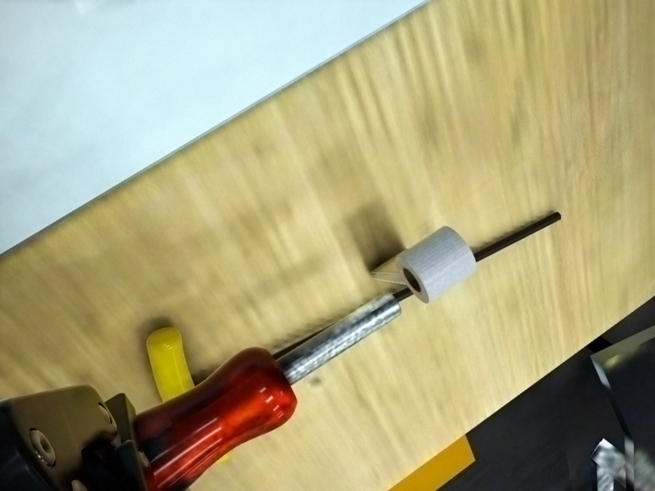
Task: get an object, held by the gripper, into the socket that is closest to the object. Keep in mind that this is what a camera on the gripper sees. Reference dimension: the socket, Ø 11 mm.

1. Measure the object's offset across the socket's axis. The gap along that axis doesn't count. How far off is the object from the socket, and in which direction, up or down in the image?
3.3 mm down

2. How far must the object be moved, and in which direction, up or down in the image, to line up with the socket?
3.3 mm up

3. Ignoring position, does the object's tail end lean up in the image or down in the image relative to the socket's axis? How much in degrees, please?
1° up

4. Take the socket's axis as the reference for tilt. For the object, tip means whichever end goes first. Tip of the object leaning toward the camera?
No

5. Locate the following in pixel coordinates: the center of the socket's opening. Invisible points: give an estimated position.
[411, 280]

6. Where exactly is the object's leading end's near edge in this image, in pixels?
[397, 300]

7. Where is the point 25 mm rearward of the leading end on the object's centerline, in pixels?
[338, 337]

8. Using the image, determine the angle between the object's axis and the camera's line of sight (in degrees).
70

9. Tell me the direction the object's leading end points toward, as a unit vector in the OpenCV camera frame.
[0.83, -0.47, 0.29]

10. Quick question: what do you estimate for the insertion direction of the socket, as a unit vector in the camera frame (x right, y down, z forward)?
[0.83, -0.53, 0.16]

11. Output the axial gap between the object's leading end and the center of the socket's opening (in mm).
10.9

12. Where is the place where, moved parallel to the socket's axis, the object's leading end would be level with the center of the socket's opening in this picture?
[416, 287]
